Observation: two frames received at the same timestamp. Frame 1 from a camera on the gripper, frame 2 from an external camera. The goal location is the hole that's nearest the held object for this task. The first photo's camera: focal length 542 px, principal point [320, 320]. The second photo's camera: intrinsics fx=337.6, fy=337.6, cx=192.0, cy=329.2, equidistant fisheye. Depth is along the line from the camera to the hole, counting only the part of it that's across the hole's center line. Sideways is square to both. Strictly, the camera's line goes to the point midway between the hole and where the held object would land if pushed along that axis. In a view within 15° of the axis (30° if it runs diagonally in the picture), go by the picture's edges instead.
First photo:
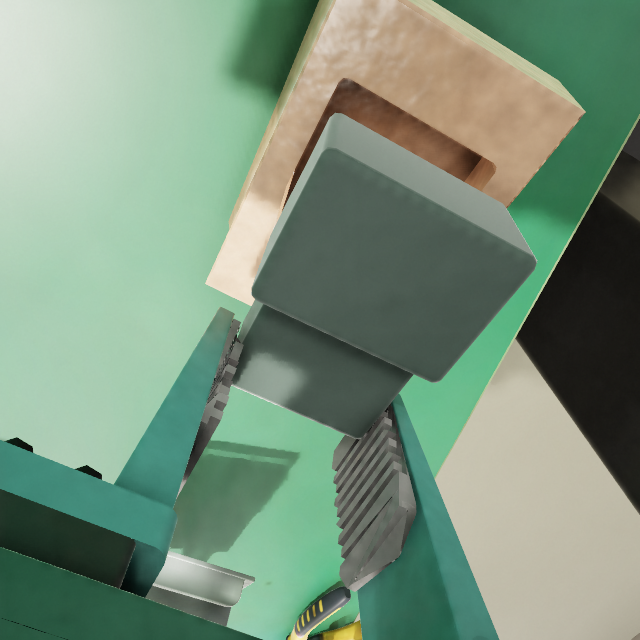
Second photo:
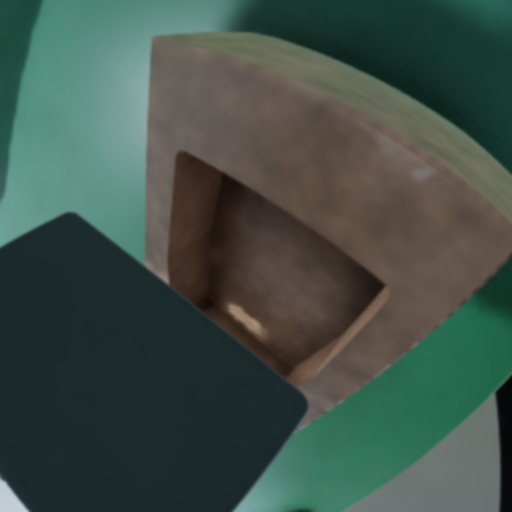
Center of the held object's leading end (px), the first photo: [357, 266]
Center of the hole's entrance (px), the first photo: [362, 218]
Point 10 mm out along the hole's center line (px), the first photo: [360, 234]
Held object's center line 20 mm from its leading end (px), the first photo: [355, 306]
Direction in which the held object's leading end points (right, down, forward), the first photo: [0.07, -0.54, 0.84]
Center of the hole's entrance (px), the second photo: [237, 310]
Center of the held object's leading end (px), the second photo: [155, 385]
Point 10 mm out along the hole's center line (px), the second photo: [210, 334]
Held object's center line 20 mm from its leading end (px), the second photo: [81, 451]
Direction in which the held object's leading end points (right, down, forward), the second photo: [0.65, -0.55, 0.52]
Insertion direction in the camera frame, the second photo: [0.68, -0.59, 0.44]
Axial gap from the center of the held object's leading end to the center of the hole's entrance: 27.7 mm
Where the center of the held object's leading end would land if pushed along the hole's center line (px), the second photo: [239, 309]
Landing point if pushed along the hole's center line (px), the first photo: [364, 217]
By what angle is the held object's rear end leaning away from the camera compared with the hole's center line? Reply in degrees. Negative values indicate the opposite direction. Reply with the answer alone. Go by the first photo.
-5
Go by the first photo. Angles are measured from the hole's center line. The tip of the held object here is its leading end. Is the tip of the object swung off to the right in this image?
No.
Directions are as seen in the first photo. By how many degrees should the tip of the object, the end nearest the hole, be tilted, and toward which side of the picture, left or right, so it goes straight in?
3° to the right
